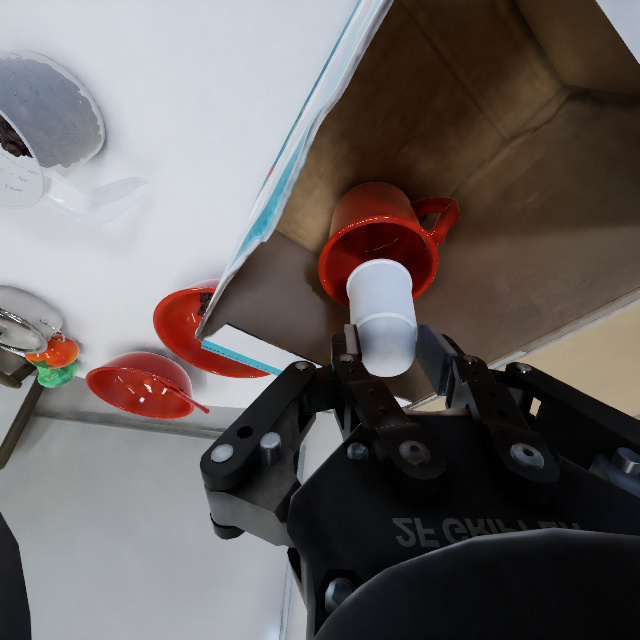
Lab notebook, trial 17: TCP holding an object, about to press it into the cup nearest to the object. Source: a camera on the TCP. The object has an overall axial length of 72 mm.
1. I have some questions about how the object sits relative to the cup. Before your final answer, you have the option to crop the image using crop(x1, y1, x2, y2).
crop(240, 110, 520, 390)
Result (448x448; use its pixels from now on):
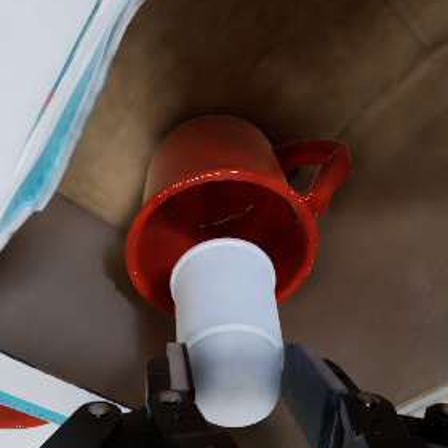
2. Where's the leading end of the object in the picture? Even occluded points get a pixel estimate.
(221, 281)
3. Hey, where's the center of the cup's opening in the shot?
(218, 259)
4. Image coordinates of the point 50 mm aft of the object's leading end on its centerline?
(230, 360)
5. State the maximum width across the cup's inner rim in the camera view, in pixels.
177 px
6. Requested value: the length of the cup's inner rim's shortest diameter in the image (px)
138 px
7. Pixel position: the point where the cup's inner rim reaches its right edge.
(309, 247)
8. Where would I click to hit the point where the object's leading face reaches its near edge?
(217, 236)
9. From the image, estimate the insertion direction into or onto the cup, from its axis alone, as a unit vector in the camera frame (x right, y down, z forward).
[0.07, -0.73, 0.68]
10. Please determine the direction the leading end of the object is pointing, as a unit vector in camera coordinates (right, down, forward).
[0.08, -0.67, 0.74]
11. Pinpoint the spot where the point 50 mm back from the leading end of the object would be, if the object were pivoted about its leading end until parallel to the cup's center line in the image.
(230, 368)
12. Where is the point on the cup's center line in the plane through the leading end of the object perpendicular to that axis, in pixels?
(221, 286)
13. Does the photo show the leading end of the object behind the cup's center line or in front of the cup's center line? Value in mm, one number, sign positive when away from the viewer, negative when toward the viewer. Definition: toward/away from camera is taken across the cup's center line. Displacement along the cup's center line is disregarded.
-3.2
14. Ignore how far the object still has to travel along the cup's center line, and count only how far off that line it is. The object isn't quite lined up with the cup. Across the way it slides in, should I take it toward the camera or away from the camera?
away
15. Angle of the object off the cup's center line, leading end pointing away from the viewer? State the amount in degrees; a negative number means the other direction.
5
